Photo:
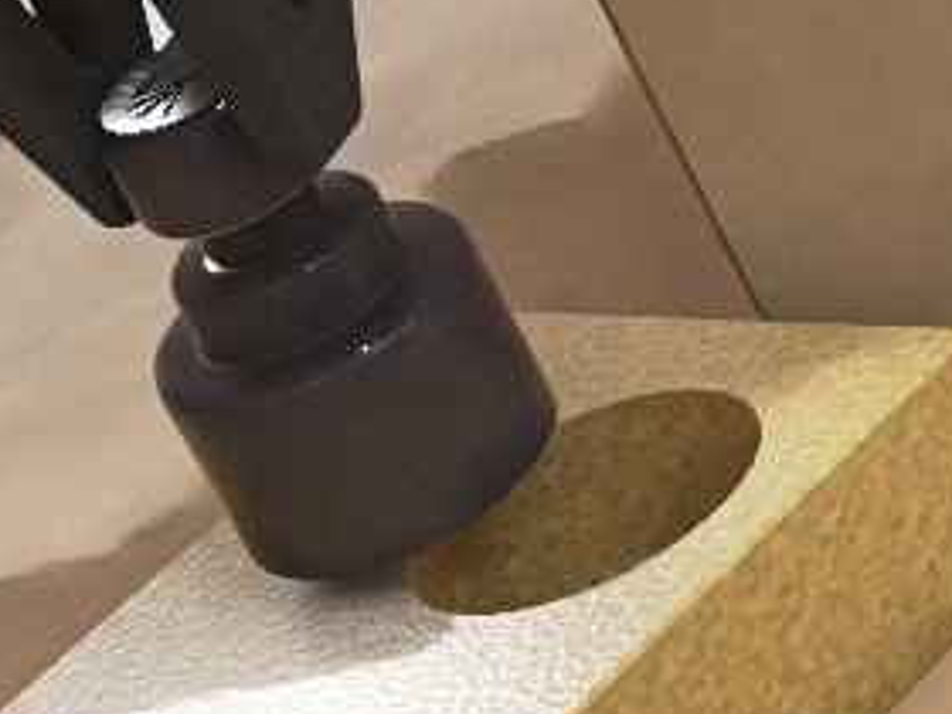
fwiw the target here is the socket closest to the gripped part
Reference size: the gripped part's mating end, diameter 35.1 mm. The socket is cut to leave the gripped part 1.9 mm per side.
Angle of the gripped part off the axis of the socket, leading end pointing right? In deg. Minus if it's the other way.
+1
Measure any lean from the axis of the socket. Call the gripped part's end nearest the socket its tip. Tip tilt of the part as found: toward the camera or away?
As found, the tip is tilted 4° away from the camera.
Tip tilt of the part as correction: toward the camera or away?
As correction, the tip should be tilted 4° toward the camera.
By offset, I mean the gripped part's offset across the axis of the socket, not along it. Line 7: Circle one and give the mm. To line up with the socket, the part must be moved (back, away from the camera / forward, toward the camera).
Forward, toward the camera, 12.9 mm
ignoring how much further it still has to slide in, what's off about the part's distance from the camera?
it's too far
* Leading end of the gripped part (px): [400, 469]
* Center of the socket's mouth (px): [583, 499]
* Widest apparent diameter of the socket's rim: 389 px
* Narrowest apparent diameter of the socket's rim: 163 px
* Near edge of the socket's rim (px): [623, 574]
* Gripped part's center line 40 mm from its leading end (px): [225, 153]
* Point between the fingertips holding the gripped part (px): [236, 178]
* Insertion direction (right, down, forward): [0.38, 0.82, 0.43]
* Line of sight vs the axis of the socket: 65°
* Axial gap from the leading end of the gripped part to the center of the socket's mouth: 6.4 mm
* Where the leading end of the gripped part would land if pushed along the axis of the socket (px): [426, 519]
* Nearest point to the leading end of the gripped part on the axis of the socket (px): [557, 448]
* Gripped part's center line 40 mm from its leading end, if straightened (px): [230, 139]
